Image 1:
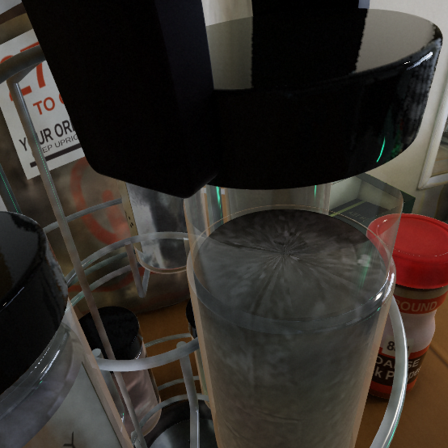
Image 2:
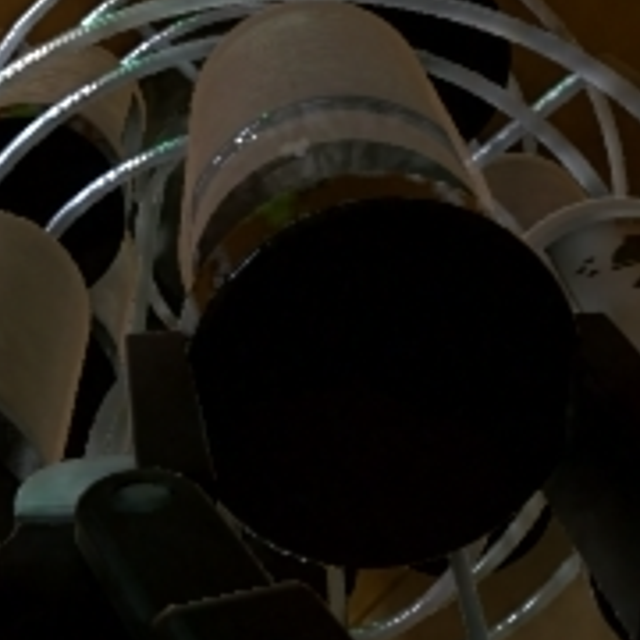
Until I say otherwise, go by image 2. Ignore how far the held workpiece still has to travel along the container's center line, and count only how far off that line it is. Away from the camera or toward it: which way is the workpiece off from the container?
away
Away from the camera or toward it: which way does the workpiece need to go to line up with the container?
toward
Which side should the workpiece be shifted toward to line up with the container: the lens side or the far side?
the lens side
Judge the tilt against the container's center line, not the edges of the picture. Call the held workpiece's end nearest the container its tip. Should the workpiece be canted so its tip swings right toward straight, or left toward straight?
Right
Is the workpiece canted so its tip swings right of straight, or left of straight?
Left
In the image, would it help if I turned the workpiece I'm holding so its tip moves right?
Yes
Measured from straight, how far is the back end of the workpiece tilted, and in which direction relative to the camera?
2°, toward the camera
